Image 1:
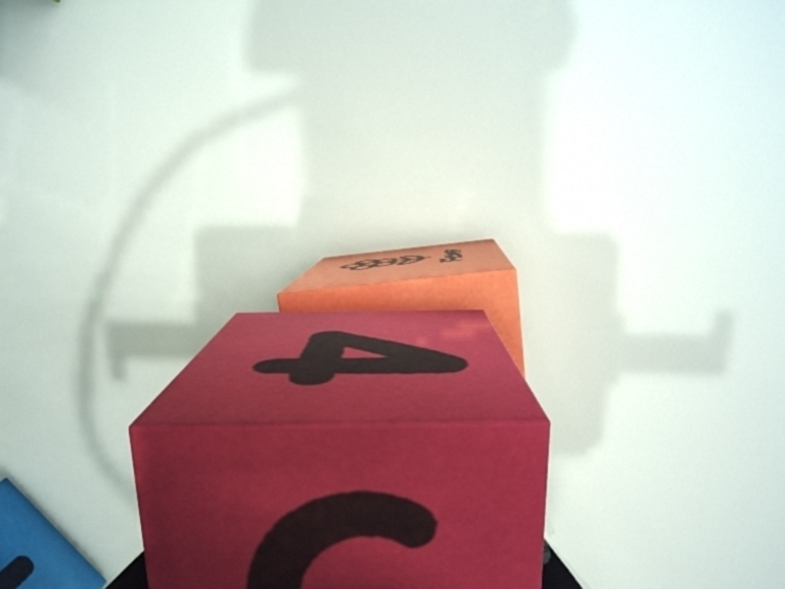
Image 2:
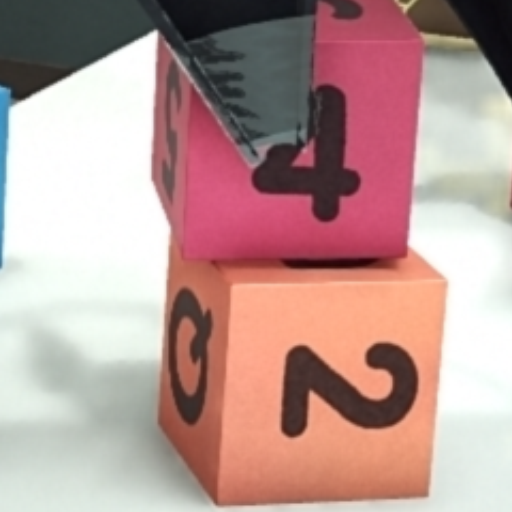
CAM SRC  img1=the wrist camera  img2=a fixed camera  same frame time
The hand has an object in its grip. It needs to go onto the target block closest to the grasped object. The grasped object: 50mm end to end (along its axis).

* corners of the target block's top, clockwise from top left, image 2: (168, 215), (373, 211), (450, 279), (230, 285)
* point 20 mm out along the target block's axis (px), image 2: (312, 160)
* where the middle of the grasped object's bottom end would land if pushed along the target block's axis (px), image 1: (365, 416)
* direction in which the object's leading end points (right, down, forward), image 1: [-0.01, -0.24, 0.97]
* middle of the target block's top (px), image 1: (407, 393)
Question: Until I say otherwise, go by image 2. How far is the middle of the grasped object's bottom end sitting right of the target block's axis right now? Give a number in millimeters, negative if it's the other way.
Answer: -7.4
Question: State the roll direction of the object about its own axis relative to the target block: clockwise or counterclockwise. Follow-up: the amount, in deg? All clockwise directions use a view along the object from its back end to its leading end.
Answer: clockwise, 6.5 degrees
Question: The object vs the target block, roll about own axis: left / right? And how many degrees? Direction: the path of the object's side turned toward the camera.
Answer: left, 6.5 degrees
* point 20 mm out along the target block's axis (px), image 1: (401, 434)
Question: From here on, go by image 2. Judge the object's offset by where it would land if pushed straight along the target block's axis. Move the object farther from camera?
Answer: No
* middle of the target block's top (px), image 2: (305, 246)
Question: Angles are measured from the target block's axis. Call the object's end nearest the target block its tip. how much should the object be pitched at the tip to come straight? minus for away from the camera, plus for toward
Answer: +5.0°
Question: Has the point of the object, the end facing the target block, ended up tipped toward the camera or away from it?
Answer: Away from it
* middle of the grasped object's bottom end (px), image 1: (362, 424)
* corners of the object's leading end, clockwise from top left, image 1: (235, 311), (484, 308), (478, 526), (252, 529)
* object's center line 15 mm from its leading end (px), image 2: (278, 154)
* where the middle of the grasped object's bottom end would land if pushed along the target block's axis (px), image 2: (273, 233)
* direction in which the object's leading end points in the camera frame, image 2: [-0.03, 0.94, 0.34]
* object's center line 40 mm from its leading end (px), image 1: (350, 549)
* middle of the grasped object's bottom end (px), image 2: (274, 217)
